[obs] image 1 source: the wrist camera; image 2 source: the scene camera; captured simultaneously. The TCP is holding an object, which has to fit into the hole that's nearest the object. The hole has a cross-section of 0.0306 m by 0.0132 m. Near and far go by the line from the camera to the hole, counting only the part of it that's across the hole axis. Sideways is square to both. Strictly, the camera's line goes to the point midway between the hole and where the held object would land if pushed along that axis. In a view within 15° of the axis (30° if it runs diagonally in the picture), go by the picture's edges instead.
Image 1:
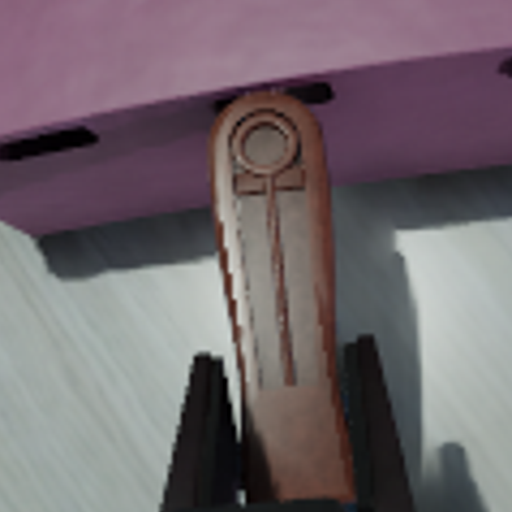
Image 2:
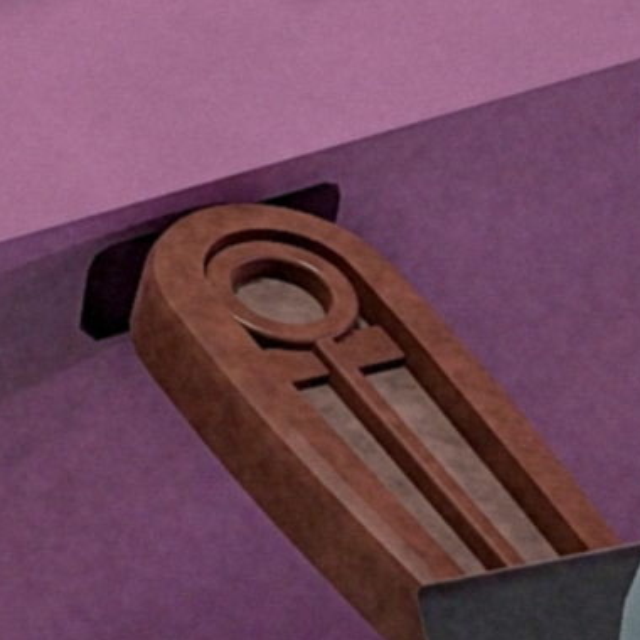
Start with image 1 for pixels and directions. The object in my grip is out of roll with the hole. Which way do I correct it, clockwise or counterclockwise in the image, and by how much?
Counterclockwise, by 7°.
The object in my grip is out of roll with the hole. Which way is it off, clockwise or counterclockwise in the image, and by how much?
Clockwise, by 7°.
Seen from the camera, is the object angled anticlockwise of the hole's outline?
No
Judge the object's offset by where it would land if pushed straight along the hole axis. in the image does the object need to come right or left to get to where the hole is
right
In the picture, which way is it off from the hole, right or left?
left
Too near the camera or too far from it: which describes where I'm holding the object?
Too near the camera.
